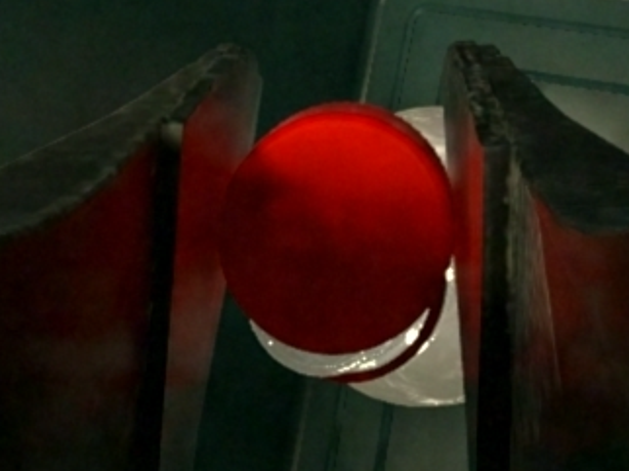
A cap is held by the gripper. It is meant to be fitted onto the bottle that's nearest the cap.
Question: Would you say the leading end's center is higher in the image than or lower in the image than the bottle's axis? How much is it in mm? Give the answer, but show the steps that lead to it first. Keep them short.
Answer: Leading end at (345, 213), bottle at (320, 286)
Gap along the axis ≈ 5.7 mm
Pushed straight on, it lands at (357, 212)
Its miss has a component of 64.9 px up in the image
Scale that way ≈ 7.05 px/mm
Offset = 64.9 / 7.05 = 9.2 mm
=> 9.2 mm higher
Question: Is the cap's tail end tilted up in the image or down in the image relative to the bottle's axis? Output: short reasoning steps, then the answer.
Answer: Leading end at (345, 213)
10 mm back along its center line: (338, 228)
If it were straight, that would be at (320, 215)
The difference has a component of 16.2 px down in the image
At about 7.81 px/mm, that's 16.2 / 7.81 = 2.1 mm
Its tail end leans asin(2.1 / 10) = 12° that way, so its leading end points up in the image
=> down
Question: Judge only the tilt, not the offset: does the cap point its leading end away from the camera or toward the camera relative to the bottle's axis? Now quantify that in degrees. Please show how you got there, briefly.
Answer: Leading end at (345, 213)
10 mm back along its center line: (338, 228)
If it were straight, that would be at (320, 215)
The difference has a component of 14.2 px toward the camera
At about 7.21 px/mm, that's 14.2 / 7.21 = 2.0 mm
Its tail end leans asin(2.0 / 10) = 12° that way, so its leading end points away from the camera
=> 12° away
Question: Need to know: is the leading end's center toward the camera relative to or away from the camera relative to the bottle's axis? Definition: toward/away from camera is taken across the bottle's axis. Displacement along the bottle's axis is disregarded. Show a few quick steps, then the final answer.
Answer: Leading end at (345, 213), bottle at (320, 286)
Gap along the axis ≈ 5.7 mm
Pushed straight on, it lands at (357, 212)
Its miss has a component of 47.5 px toward the camera
Scale that way ≈ 6.45 px/mm
Offset = 47.5 / 6.45 = 7.4 mm
=> toward
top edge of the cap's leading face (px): (324, 103)
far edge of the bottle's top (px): (243, 302)
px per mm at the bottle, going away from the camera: 6.5
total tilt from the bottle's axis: 17°
